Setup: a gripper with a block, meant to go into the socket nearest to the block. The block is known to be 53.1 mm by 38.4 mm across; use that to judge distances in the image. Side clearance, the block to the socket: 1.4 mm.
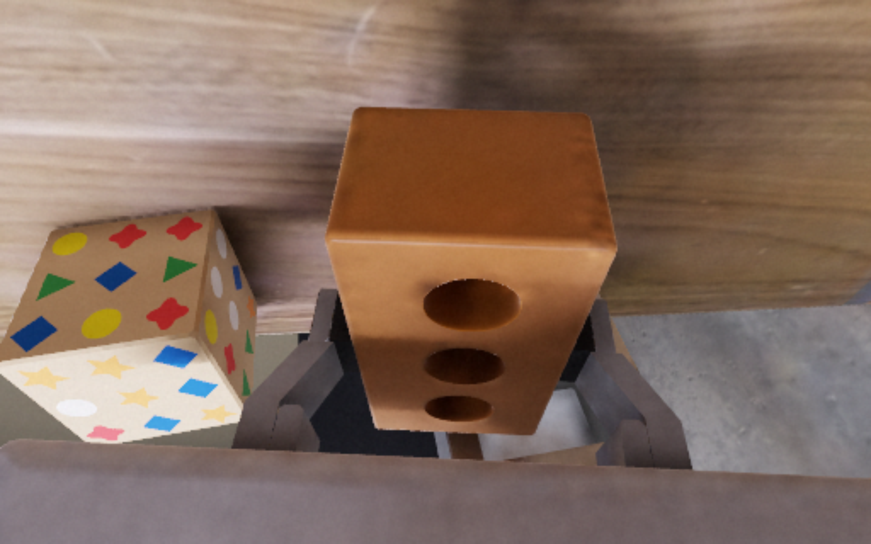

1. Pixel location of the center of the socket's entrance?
(544, 396)
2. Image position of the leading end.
(455, 379)
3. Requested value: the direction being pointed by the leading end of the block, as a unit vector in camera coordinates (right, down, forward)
[0.00, 0.59, 0.81]
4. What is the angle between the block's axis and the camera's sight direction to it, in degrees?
25 deg
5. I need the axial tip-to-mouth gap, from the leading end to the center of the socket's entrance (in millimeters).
14 mm
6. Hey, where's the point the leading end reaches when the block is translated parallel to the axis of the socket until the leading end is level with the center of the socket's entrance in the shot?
(453, 398)
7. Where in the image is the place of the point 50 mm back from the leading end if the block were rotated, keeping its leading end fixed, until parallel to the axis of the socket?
(463, 288)
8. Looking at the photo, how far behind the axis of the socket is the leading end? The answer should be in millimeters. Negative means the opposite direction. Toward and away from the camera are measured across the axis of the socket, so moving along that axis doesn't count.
-10
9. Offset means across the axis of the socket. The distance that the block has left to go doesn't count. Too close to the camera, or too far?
Too close.
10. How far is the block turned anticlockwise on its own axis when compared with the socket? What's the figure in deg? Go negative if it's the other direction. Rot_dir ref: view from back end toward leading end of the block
-13
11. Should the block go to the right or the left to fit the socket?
It should go to the right.
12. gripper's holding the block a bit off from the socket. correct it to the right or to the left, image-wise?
to the right
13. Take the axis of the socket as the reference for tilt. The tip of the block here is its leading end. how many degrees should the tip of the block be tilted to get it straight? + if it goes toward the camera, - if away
+6°
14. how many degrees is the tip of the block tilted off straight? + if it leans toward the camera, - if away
-6°
